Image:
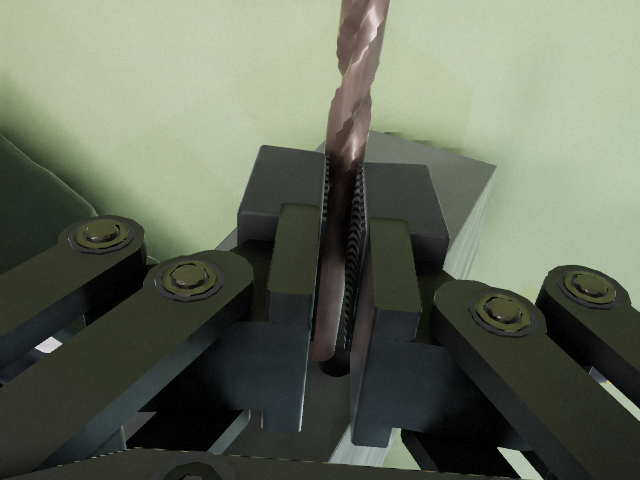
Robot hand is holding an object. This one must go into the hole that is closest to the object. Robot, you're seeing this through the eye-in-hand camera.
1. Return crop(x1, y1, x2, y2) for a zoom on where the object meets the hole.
crop(190, 160, 420, 390)
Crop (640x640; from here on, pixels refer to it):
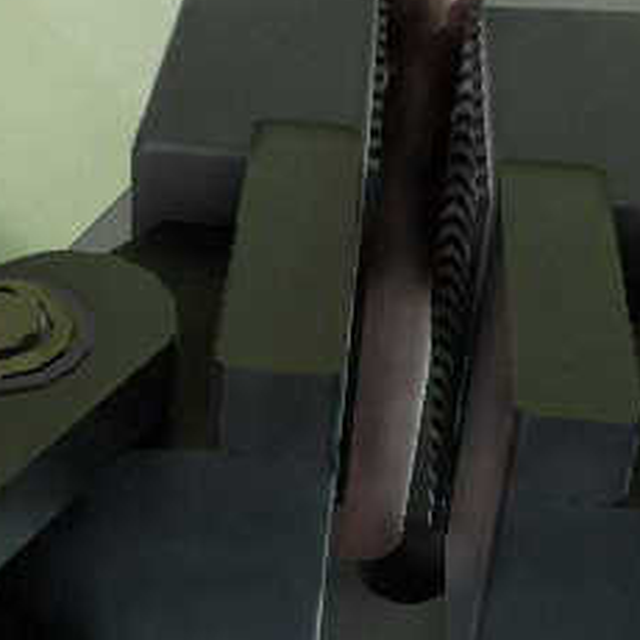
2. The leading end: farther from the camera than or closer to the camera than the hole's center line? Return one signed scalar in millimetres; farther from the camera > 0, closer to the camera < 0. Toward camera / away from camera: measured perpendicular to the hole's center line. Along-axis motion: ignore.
0.9
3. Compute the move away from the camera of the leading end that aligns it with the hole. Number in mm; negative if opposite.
-0.9
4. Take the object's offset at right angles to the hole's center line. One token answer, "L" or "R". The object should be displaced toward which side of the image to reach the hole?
R
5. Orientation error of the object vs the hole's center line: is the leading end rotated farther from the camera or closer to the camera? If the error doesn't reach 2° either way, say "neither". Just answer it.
Closer
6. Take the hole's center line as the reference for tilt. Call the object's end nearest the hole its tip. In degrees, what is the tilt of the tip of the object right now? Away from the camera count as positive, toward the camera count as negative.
-8°
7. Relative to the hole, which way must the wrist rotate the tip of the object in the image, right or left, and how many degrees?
Right, 6 degrees
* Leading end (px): (356, 527)
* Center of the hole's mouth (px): (407, 560)
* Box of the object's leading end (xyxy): [311, 495, 402, 560]
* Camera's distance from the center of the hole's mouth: 9.6 cm
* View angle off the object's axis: 45°
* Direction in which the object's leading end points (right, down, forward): [-0.10, 0.82, 0.56]
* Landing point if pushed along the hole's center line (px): (356, 546)
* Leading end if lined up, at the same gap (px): (408, 541)
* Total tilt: 10°
